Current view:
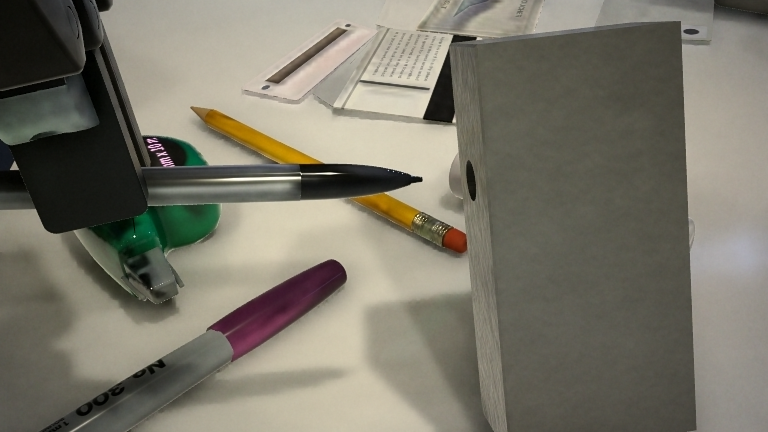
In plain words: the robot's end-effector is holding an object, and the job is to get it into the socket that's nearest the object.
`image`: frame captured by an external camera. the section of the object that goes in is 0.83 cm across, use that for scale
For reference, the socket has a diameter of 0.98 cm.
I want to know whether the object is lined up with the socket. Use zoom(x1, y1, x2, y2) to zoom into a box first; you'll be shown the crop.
zoom(280, 20, 540, 280)
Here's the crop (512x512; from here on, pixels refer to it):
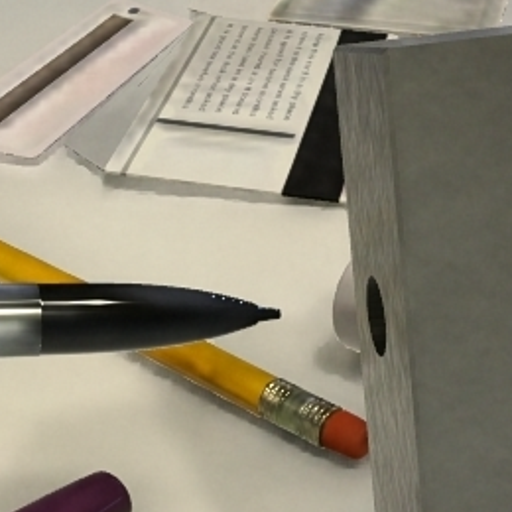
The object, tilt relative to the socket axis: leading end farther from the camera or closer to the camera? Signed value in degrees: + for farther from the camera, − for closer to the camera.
5
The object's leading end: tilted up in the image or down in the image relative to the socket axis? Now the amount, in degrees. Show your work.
Leading end at (279, 313)
30 mm back along its center line: (25, 319)
If it were straight, that would be at (26, 346)
The difference has a component of 26.7 px up in the image
At about 8.68 px/mm, that's 26.7 / 8.68 = 3.1 mm
Its back end leans asin(3.1 / 30) = 6° that way, so its leading end points down in the image
Answer: Down, 6 deg
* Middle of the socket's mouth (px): (376, 316)
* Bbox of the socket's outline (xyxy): [366, 275, 386, 357]
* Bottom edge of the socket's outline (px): (381, 357)
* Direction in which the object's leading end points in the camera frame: [0.98, -0.03, 0.19]
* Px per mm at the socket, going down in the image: 8.4
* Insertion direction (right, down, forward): [0.99, -0.13, 0.11]
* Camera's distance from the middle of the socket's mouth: 21.3 cm
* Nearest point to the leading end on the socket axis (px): (280, 329)
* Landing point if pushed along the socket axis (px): (375, 301)
